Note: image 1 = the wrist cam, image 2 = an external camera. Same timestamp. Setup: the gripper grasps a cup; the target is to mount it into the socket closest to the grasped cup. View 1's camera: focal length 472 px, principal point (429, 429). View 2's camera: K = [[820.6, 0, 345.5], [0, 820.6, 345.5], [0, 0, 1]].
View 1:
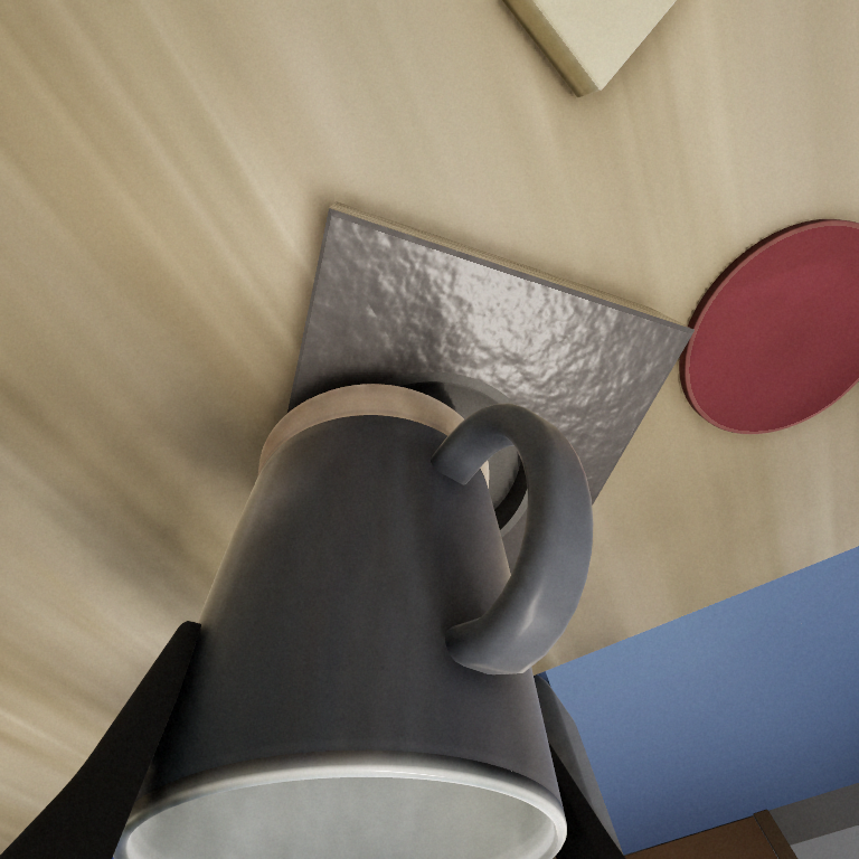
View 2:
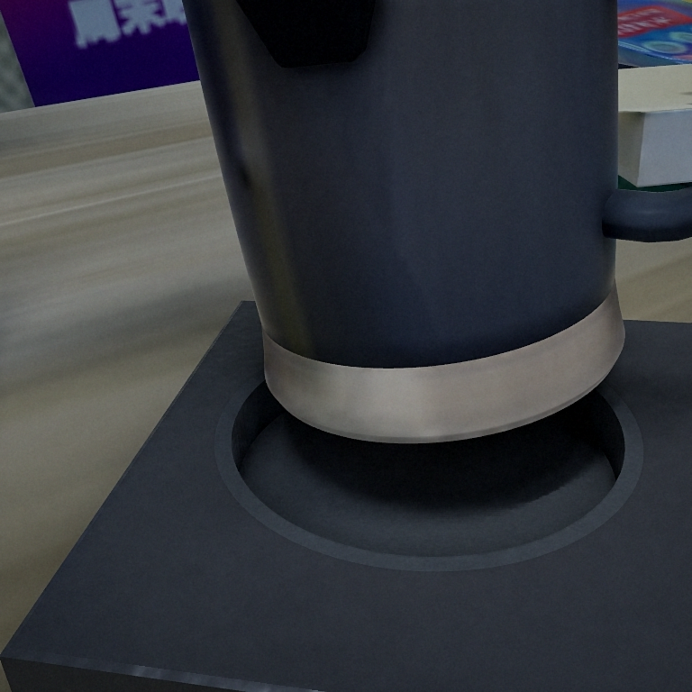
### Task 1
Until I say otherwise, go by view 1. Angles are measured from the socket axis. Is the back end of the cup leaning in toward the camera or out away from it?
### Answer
away

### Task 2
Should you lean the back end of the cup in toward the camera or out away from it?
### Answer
toward

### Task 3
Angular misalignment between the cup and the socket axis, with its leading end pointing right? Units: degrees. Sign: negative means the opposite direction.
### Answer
+4

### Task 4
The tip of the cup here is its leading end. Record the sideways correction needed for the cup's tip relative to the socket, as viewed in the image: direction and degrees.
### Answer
Left, 4°

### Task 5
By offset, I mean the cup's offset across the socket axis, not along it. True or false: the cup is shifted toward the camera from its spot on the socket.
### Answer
True

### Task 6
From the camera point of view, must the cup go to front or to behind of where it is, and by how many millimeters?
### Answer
To behind, 8.6 mm

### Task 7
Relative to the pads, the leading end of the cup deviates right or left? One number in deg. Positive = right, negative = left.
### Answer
0

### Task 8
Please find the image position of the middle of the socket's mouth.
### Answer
(426, 482)

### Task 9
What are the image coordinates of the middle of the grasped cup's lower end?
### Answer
(376, 478)

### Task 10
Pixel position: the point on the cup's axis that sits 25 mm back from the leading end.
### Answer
(372, 530)

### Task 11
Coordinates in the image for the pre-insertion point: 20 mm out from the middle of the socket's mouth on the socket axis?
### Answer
(431, 515)

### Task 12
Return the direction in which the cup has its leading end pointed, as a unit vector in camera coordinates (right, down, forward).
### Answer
[-0.04, -0.59, 0.81]

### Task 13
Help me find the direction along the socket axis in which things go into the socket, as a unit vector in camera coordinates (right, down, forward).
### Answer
[-0.10, -0.48, 0.87]

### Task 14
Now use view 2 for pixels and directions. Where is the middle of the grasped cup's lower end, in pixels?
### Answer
(439, 351)

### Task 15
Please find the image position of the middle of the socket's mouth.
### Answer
(423, 422)

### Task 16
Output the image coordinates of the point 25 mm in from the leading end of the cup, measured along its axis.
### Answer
(426, 253)

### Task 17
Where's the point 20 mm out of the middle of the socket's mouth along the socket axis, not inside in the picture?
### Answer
(424, 343)

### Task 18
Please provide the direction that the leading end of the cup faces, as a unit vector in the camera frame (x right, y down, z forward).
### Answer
[0.17, 0.88, 0.44]

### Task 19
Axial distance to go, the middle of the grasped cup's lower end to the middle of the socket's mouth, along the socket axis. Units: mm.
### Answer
6.6 mm

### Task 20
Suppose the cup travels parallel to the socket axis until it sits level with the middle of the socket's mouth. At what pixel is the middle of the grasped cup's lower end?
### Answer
(439, 375)

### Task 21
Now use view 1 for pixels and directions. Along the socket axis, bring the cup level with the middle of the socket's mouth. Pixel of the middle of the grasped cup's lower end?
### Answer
(376, 468)

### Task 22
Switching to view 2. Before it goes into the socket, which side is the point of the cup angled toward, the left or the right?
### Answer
It's angled toward the right.

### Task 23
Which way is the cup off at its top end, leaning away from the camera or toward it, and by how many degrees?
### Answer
Away from the camera, 2°

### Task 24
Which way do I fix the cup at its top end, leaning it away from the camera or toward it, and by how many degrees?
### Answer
Toward the camera, 2°

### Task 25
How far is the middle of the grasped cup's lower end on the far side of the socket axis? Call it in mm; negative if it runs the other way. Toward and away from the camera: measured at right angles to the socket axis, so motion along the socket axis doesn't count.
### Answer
+20.1

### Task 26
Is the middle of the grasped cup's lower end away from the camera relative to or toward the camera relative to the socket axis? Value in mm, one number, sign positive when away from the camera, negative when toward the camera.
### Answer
+20.1

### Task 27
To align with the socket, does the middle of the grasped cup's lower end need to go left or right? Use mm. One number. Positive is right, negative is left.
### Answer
-3.5

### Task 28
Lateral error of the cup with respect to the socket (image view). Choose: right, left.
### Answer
Right
